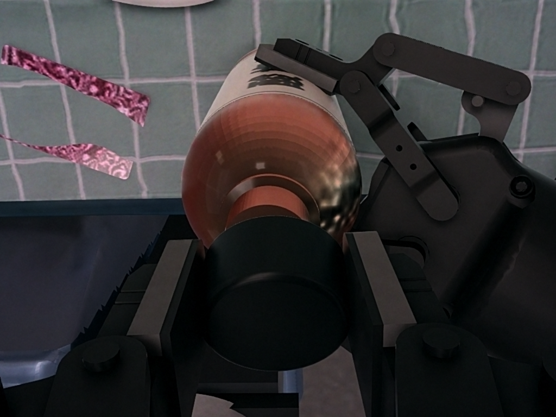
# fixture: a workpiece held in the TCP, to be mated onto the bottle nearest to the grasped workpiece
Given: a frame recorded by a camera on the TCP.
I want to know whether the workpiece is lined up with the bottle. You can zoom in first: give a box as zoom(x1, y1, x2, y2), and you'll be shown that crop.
zoom(110, 110, 410, 410)
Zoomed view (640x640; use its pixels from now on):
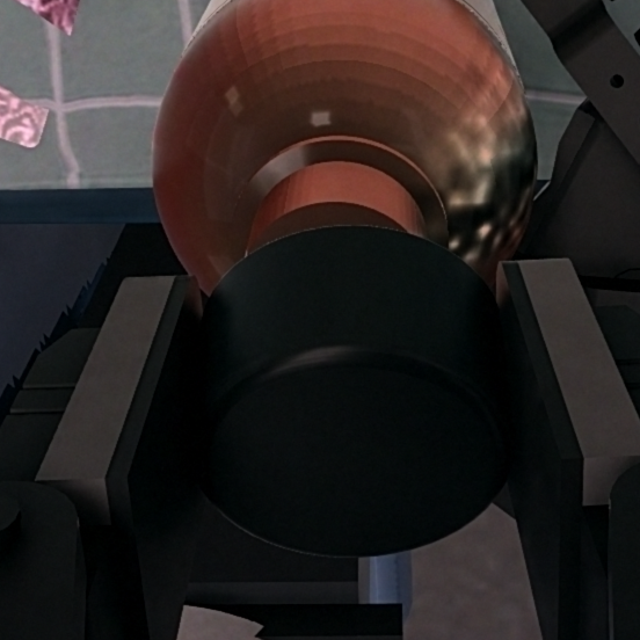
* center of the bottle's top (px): [335, 289]
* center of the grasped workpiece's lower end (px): [351, 339]
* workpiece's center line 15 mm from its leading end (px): [352, 454]
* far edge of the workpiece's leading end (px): [343, 438]
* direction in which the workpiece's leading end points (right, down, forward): [-0.01, -0.62, 0.78]
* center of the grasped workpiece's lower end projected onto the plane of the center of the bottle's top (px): [357, 209]
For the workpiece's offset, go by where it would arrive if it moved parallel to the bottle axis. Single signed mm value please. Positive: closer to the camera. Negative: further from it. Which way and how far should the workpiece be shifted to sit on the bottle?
-12
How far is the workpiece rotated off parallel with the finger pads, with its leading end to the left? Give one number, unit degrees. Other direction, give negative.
-1
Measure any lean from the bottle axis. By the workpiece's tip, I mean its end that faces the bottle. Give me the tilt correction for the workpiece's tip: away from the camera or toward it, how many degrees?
Away from the camera, 15°
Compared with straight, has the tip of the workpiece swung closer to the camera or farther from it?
closer
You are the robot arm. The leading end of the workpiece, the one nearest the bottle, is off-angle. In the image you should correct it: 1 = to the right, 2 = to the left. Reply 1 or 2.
1
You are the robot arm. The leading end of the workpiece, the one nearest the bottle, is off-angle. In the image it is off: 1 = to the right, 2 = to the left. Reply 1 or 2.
2
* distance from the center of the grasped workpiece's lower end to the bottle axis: 12 mm
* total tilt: 15 deg
